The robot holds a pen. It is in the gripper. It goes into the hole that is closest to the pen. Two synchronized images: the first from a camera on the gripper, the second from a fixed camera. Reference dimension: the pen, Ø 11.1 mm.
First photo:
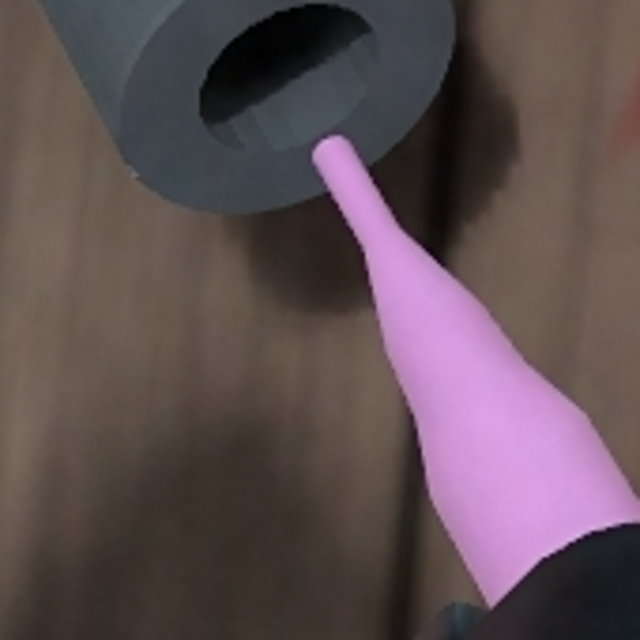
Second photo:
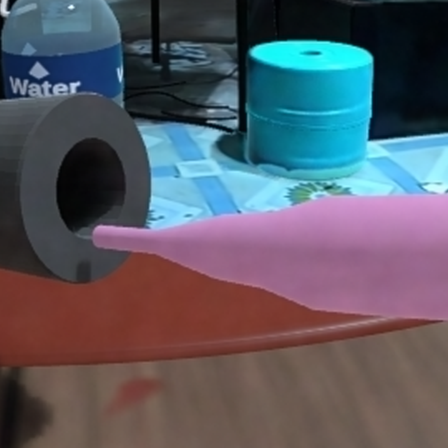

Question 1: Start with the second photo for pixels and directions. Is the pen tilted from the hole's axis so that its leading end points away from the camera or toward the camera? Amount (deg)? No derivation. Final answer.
0°
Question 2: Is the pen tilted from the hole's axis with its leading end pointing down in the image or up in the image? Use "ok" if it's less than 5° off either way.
ok
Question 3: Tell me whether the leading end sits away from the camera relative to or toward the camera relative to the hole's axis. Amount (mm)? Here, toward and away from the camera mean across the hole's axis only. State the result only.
0 mm
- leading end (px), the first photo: (331, 151)
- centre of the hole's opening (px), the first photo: (290, 79)
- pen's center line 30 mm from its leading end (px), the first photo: (511, 462)
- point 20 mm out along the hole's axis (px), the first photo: (408, 280)
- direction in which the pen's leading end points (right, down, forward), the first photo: [-0.41, -0.66, 0.63]
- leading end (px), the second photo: (99, 236)
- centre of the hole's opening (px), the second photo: (92, 188)
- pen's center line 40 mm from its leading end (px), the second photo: (422, 255)
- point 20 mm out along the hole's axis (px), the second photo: (226, 193)
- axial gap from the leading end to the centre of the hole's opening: 2 mm
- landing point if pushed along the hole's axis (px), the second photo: (86, 234)
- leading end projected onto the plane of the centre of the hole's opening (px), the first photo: (318, 130)
